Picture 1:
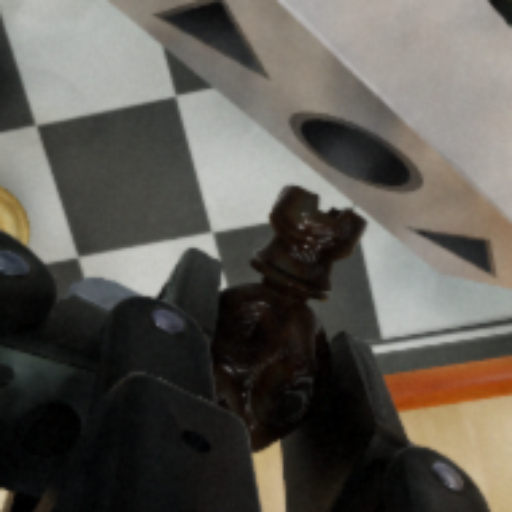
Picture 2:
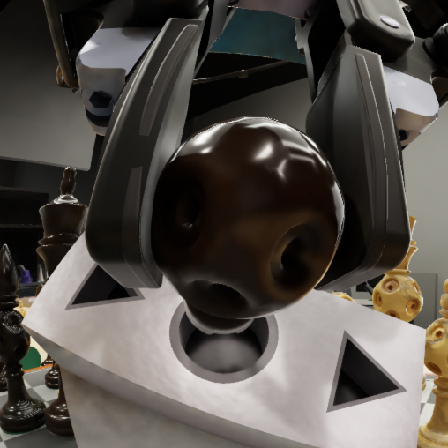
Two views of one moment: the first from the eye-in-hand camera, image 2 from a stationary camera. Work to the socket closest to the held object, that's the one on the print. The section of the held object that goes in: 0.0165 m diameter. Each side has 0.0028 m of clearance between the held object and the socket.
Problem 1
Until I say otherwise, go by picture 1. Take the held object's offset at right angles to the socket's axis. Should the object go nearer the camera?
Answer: No

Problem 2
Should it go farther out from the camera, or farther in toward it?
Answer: Farther out from the camera, 1.6 mm.

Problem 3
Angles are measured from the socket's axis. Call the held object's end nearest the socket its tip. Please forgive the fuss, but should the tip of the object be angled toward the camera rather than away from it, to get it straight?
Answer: No

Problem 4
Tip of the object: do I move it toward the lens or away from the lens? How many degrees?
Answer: Away from the lens, 11°

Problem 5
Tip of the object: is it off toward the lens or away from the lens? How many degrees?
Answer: Toward the lens, 11°

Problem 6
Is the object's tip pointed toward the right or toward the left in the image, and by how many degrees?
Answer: Toward the left, 3°

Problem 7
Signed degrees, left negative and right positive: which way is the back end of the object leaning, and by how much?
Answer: +3°

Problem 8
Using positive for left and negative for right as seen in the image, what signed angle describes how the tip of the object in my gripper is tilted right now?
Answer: 3°
